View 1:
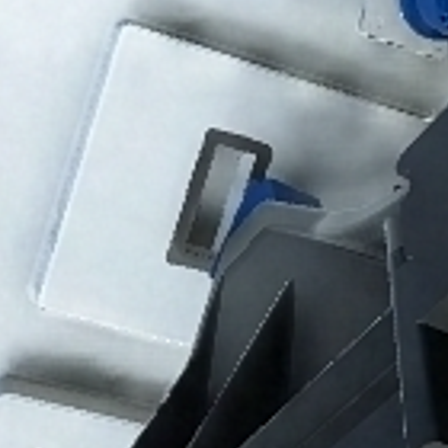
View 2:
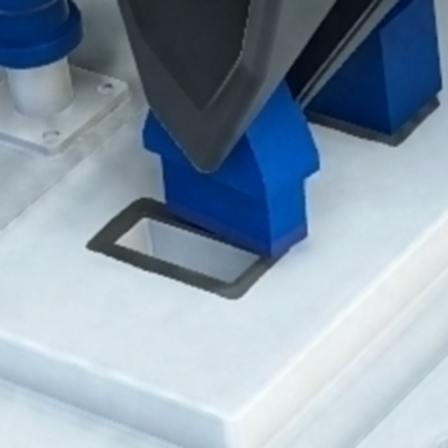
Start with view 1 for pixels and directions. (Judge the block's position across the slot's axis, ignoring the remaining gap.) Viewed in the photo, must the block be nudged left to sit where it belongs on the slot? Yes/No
Yes
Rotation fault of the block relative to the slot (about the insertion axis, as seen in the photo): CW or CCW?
CW
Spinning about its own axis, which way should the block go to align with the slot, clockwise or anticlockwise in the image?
It should go anticlockwise.
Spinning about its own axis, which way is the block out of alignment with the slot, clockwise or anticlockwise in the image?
It's out clockwise.
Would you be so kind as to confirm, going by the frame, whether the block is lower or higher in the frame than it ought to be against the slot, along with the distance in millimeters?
Lower, 5.3 mm
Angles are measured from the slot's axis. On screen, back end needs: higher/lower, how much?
Higher, 2°
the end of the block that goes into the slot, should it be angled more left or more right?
right
